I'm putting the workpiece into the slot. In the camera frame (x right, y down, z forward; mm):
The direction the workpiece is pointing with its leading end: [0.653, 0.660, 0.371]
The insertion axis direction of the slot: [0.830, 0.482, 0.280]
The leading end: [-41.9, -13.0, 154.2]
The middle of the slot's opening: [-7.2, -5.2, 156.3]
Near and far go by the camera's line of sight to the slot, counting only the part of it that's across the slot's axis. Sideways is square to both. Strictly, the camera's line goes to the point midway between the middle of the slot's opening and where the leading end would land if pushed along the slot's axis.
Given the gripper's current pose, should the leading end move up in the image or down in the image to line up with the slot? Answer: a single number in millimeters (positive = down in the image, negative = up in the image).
-10.4
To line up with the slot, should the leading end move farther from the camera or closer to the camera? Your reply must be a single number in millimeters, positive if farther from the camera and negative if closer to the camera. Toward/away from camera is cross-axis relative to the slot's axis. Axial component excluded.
-7.9
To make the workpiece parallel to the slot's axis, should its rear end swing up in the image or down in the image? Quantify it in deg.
Down, 14°
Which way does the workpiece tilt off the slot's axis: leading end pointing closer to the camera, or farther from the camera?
Farther
